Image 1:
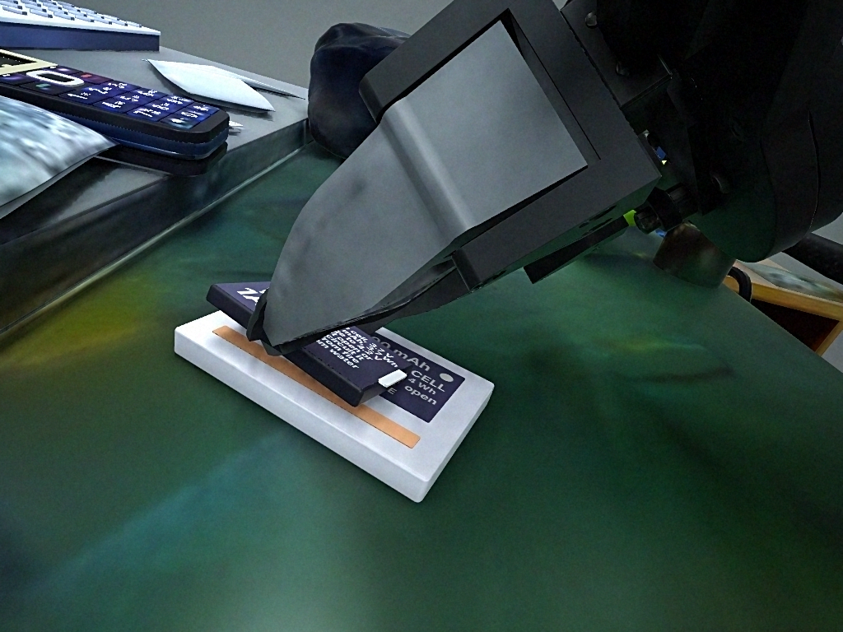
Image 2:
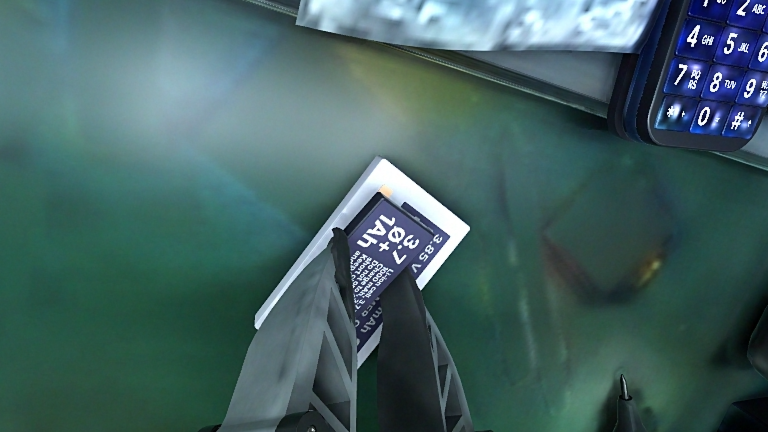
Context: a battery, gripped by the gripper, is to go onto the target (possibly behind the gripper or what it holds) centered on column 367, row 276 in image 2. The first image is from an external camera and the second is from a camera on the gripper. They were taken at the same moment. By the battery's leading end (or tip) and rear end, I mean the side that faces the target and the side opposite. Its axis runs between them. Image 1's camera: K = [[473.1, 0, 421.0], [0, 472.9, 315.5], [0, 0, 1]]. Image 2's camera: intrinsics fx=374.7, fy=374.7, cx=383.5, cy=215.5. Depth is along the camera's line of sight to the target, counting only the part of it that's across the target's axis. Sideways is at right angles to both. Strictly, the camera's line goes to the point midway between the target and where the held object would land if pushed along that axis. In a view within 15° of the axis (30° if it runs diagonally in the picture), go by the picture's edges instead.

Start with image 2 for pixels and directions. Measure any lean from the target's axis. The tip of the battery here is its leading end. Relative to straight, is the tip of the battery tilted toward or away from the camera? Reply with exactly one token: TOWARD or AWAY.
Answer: TOWARD

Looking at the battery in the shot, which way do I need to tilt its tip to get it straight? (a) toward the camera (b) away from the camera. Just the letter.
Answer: b

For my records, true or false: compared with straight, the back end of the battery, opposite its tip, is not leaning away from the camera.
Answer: False

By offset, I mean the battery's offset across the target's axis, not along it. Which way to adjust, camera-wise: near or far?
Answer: Far.

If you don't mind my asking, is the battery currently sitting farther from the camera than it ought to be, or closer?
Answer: closer

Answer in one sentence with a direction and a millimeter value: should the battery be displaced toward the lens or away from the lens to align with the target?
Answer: It should be displaced 12.1 mm away from the lens.
